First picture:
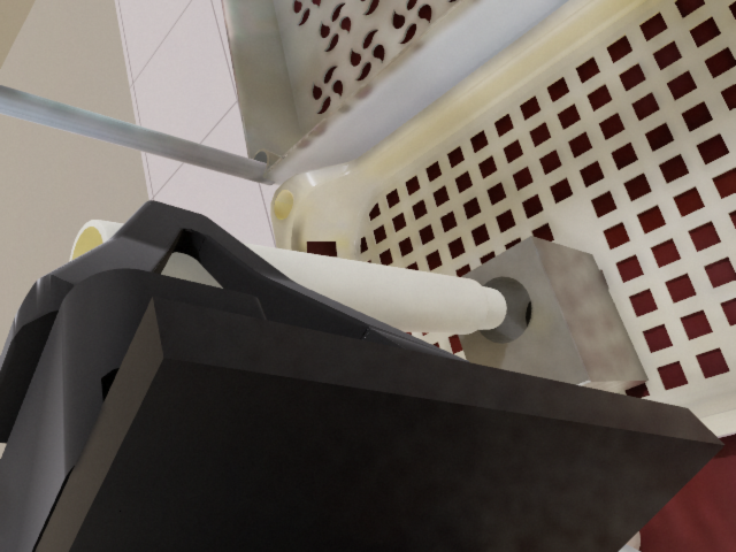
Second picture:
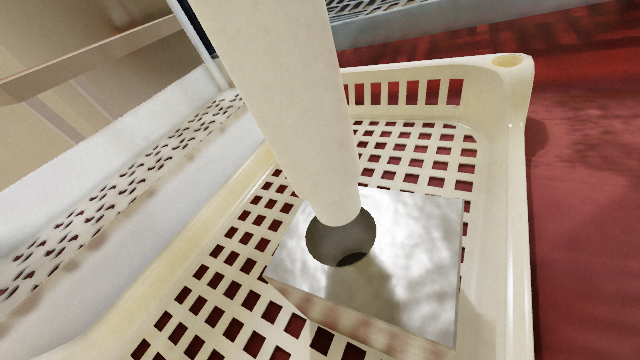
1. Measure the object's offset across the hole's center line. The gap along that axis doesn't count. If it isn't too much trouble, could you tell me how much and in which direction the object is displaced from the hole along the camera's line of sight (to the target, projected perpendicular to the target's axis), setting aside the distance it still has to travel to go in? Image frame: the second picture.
0.7 mm away from the camera

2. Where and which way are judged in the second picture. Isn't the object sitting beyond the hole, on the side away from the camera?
Yes

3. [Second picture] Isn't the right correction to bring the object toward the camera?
Yes

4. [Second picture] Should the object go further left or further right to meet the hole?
left

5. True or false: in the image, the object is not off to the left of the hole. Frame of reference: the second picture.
True
